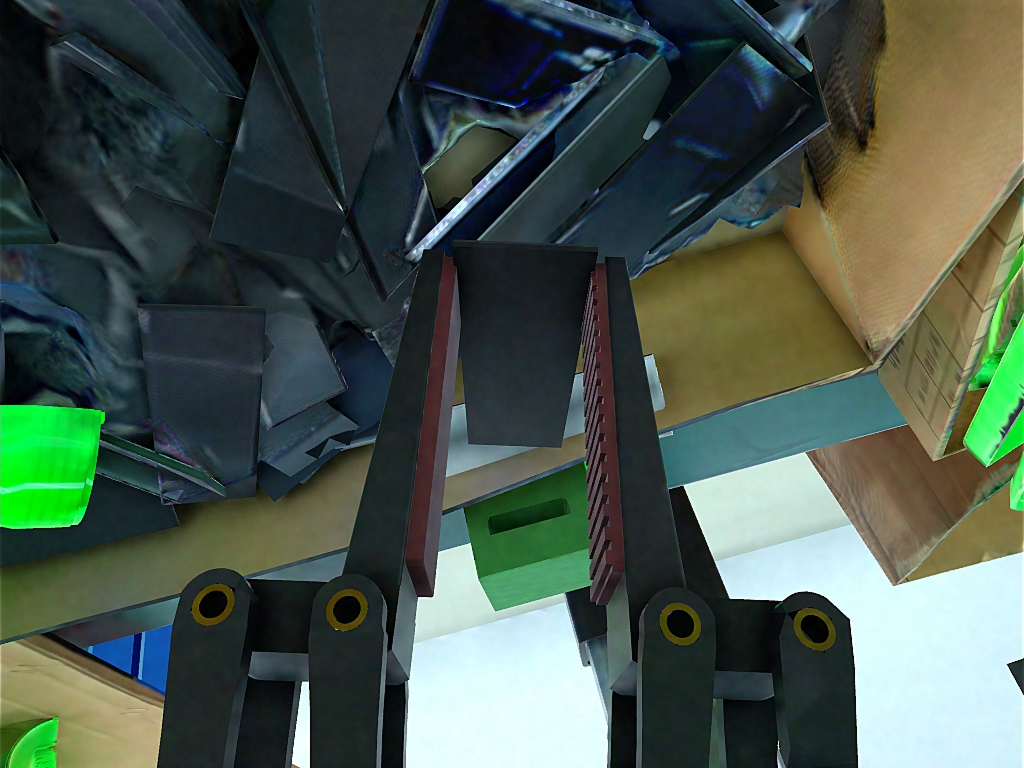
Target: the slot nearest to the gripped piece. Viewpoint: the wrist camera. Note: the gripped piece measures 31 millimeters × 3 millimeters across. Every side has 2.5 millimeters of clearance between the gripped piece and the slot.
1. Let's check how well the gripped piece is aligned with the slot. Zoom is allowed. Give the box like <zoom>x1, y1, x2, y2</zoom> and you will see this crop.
<zoom>310, 230, 810, 730</zoom>
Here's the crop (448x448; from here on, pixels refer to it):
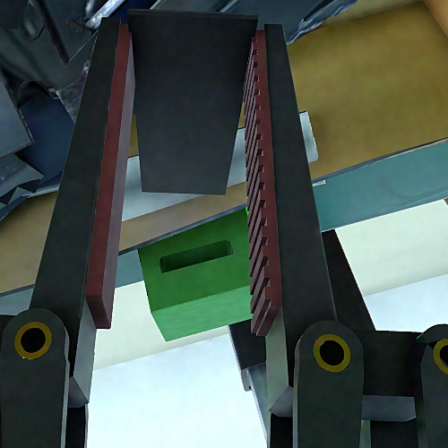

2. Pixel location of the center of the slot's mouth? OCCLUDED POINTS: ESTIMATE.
(196, 255)

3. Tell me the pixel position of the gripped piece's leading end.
(183, 190)

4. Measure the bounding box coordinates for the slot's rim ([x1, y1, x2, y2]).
[159, 240, 233, 273]

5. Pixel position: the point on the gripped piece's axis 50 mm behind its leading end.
(187, 114)

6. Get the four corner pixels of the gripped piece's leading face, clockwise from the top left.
(142, 185), (225, 188), (225, 195), (141, 192)

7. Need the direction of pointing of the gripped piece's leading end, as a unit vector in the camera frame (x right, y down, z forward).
[-0.02, 0.53, 0.85]

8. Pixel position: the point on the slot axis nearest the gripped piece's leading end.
(180, 185)

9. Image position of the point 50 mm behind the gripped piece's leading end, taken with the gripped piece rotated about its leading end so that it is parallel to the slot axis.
(166, 113)

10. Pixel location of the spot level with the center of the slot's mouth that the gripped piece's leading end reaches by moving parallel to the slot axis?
(198, 259)

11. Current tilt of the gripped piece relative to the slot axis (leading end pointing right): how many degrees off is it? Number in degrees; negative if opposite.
-6.9

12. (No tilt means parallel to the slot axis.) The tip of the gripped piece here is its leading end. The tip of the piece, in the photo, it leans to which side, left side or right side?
left

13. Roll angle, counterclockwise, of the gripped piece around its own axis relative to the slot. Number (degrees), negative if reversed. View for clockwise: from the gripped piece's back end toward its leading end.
-15.4

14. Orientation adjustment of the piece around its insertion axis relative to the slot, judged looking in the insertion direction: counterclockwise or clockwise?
counterclockwise

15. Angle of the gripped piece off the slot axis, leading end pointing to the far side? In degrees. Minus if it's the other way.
2.1

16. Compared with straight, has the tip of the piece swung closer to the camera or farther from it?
farther
